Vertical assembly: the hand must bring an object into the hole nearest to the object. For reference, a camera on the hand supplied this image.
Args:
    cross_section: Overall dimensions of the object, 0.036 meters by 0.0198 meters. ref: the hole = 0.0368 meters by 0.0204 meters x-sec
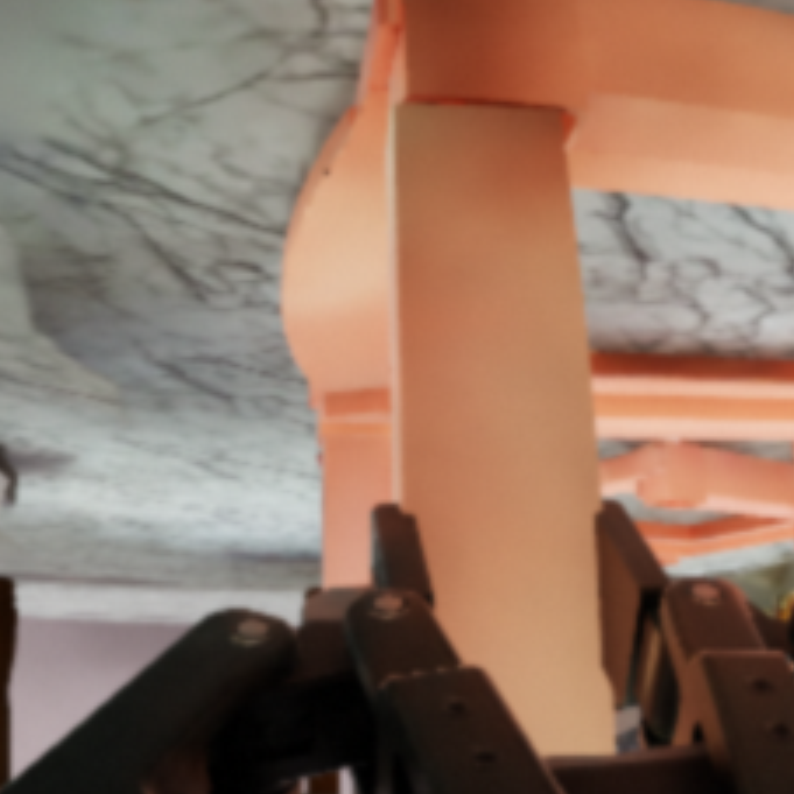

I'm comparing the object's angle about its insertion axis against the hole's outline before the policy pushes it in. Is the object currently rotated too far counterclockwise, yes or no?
Yes.

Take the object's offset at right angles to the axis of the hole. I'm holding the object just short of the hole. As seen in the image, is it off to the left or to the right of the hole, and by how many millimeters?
To the left, 3.6 mm

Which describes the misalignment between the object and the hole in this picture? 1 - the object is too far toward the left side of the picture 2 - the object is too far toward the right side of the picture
1

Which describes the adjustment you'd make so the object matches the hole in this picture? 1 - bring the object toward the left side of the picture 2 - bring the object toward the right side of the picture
2

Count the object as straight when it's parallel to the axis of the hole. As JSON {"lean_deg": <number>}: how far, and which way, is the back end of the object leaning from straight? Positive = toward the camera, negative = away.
{"lean_deg": 2}

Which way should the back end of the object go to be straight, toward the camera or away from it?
Away from the camera, by 2°.

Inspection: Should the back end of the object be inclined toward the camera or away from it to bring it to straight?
The back end should be inclined 2° away from the camera.
